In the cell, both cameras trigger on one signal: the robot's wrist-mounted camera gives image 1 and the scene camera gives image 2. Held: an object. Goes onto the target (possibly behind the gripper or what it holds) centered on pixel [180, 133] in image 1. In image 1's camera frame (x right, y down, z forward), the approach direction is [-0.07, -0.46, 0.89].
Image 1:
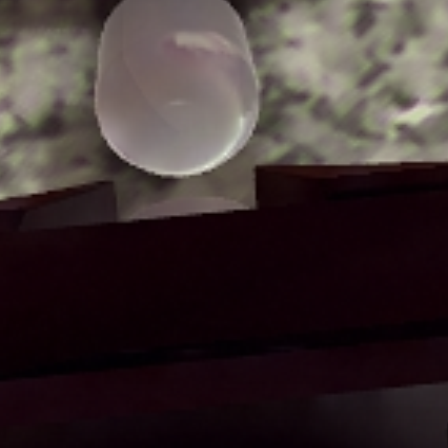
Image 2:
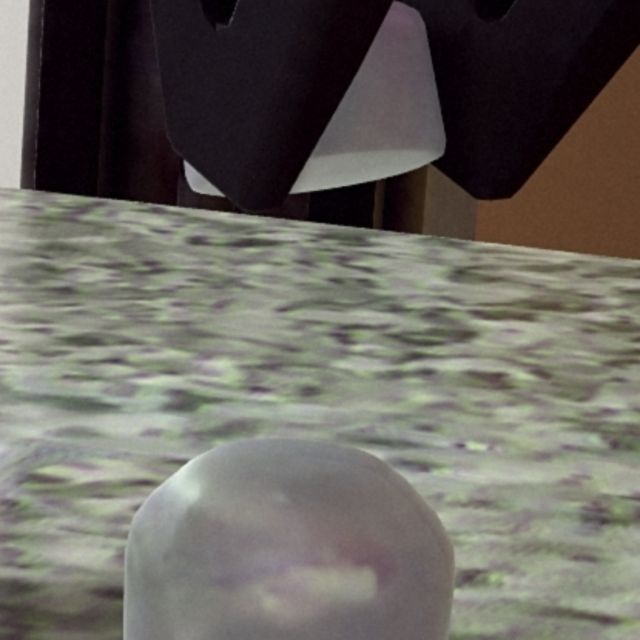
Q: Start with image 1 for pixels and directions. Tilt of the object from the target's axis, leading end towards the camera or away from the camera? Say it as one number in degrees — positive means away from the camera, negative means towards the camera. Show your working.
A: If it were straight, the object would be seen about 40° from end-on
It's seen about 62° from end-on
Its back end leans 62 - 40 = 22° away from the camera, so its leading end points towards the camera
Answer: -22
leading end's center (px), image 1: (189, 231)
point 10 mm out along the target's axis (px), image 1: (183, 169)
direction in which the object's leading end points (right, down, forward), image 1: [-0.09, -0.75, 0.65]
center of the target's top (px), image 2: (297, 454)
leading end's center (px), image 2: (317, 174)
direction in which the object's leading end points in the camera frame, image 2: [0.13, 0.99, -0.10]
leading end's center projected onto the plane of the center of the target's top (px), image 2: (297, 455)
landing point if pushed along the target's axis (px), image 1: (181, 132)
